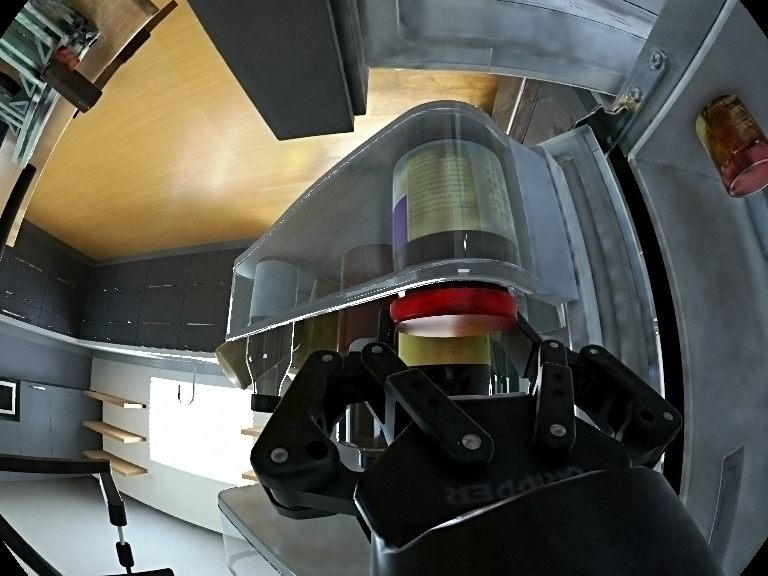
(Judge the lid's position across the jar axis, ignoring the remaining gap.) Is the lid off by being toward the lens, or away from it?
Toward the lens, 3.2 mm.
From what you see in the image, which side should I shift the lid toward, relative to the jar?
The right
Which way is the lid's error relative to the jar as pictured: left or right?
Left
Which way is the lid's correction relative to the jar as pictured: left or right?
Right
